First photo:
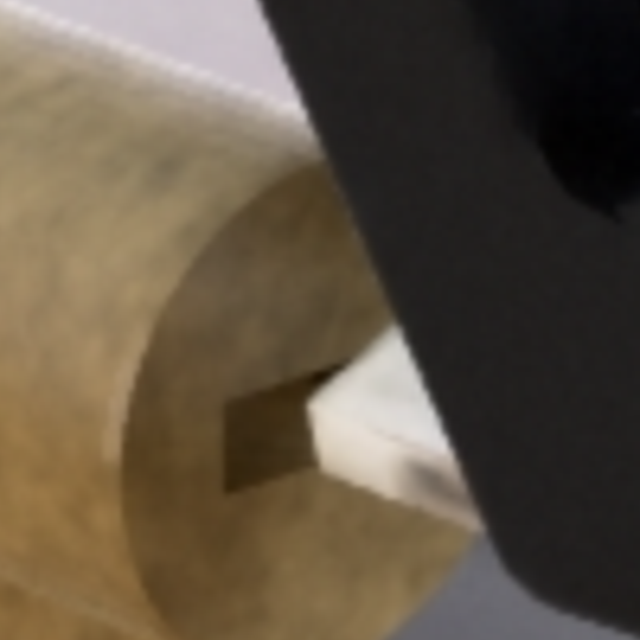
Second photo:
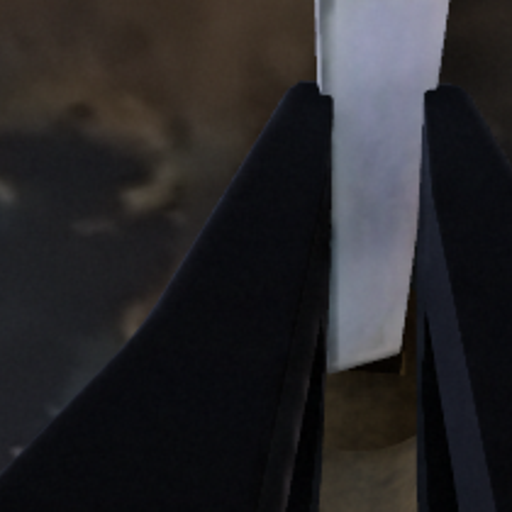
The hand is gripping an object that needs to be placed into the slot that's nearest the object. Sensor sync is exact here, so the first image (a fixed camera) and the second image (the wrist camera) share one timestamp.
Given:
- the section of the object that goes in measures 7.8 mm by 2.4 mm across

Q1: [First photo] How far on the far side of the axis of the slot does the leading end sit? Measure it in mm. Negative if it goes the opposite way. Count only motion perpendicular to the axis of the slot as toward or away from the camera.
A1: -1.3
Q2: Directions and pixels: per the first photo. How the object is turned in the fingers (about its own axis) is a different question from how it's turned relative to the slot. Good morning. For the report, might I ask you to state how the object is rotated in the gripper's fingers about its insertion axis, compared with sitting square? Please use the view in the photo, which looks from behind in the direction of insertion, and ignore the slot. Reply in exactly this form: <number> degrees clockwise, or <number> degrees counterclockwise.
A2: 11 degrees counterclockwise
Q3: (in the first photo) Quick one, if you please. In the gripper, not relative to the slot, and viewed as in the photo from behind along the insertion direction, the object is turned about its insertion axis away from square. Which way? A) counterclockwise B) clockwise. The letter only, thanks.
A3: A
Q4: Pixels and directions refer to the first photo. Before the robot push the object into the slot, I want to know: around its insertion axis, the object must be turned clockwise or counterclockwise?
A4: Clockwise
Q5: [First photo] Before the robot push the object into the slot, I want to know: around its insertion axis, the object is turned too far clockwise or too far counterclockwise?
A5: Too far counterclockwise
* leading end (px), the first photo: (351, 385)
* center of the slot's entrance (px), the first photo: (326, 415)
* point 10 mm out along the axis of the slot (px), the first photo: (547, 504)
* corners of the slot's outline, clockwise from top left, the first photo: (221, 402), (430, 334), (430, 428), (222, 497)
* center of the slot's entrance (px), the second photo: (352, 353)
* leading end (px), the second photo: (360, 356)
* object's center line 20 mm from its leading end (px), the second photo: (371, 165)
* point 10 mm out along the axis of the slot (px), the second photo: (364, 261)
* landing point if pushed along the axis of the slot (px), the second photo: (358, 371)
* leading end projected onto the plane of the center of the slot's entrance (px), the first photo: (313, 370)
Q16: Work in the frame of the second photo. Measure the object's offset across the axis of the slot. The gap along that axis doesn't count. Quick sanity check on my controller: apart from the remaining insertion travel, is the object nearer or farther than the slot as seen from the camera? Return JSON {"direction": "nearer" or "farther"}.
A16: {"direction": "nearer"}
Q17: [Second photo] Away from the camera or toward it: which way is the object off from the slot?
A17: toward
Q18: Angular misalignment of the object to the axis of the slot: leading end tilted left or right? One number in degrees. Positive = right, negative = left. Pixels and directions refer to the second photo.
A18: 3
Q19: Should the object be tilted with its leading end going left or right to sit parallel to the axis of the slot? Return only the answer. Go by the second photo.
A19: left
